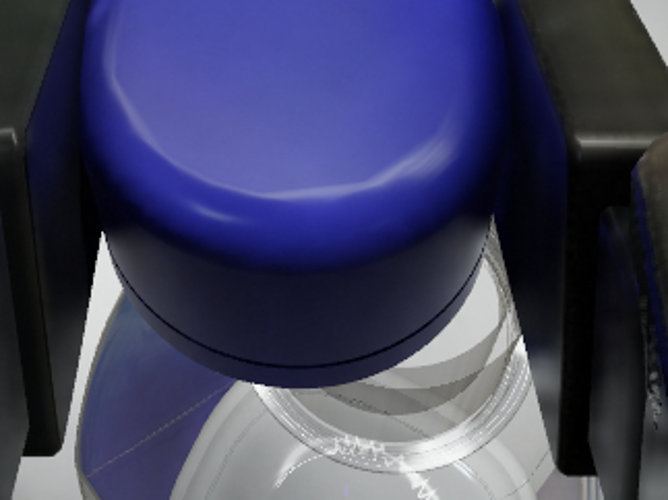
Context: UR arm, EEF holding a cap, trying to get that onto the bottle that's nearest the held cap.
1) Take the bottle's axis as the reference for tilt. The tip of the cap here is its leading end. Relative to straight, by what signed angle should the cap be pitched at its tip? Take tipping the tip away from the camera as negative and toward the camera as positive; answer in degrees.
-8°
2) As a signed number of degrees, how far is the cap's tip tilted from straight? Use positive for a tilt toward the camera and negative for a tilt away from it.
+8°
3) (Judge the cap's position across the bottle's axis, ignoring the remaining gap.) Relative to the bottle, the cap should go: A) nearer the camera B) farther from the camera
B
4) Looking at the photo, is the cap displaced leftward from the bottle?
Yes
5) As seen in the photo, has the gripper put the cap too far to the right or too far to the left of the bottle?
It has put it too far to the left.
